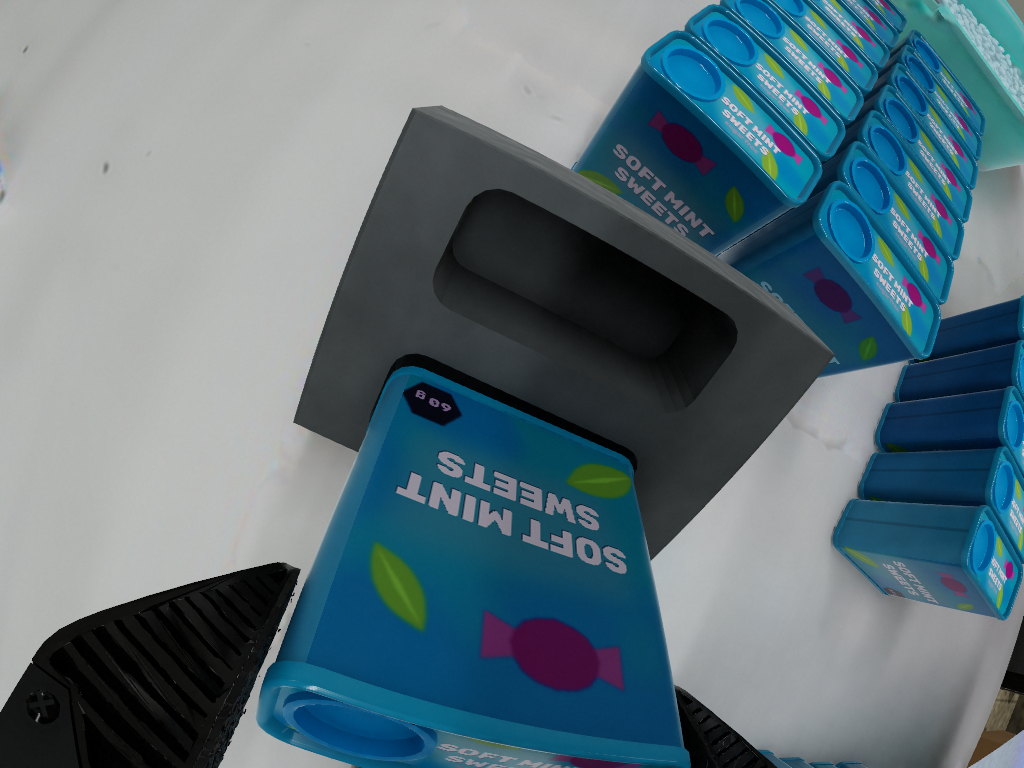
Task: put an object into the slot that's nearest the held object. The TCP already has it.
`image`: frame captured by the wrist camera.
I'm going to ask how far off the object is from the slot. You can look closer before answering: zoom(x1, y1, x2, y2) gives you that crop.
zoom(210, 138, 840, 768)
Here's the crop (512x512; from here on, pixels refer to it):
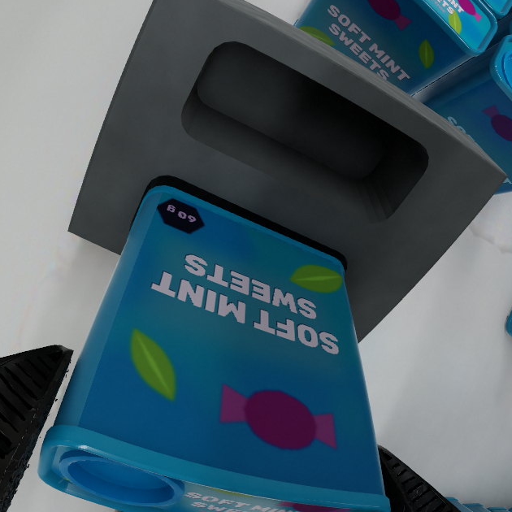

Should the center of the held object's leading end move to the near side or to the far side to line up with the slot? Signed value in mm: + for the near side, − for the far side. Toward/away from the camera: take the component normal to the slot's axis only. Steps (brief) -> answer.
Leading end at (237, 257), slot at (239, 251)
Gap along the axis ≈ 1.7 mm
Pushed straight in, it lands at (237, 255)
Its miss has a component of 3.8 px to the far side
Scale that way ≈ 2.0 px/mm
Offset = 3.8 / 2.0 = 1.9 mm
Answer: 1.9

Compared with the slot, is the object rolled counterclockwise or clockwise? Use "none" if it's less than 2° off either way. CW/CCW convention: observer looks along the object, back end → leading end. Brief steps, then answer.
Across its leading end, its midline runs from (136, 215) to (328, 293)
Matched to the slot, that would run from (137, 213) to (327, 294)
So it's rolled about 1° counterclockwise
Answer: none
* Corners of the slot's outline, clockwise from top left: (155, 167), (356, 259), (307, 316), (123, 240)
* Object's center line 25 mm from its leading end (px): (233, 301)
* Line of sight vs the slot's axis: 38°
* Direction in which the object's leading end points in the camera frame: [0.03, -0.50, 0.86]
